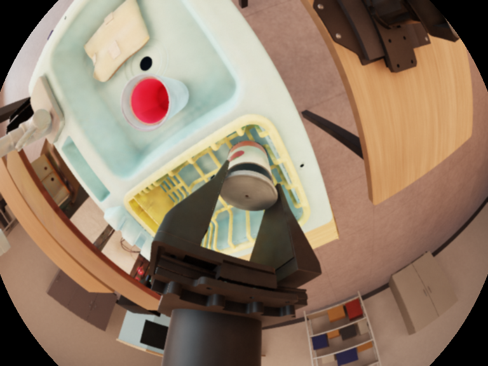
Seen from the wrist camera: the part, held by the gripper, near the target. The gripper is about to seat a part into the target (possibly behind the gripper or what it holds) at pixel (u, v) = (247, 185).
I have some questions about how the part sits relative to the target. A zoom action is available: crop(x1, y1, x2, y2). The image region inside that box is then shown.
crop(200, 140, 320, 260)
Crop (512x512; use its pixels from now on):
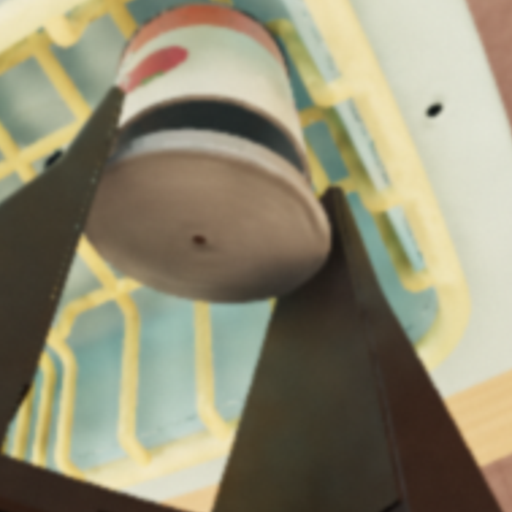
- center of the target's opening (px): [202, 193]
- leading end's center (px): [207, 206]
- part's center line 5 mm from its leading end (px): [202, 228]
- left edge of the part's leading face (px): [99, 193]
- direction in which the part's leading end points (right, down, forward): [0.17, -0.76, 0.62]
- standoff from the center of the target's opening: 12.4 mm
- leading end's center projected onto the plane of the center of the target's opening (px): [206, 172]
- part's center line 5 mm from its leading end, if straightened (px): [207, 221]
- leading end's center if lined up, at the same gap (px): [203, 228]
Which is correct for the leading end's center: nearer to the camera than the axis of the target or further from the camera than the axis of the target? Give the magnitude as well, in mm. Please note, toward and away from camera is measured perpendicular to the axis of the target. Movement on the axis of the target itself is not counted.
nearer, 4.8 mm
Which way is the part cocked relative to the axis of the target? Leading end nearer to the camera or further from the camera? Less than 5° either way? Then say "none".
nearer
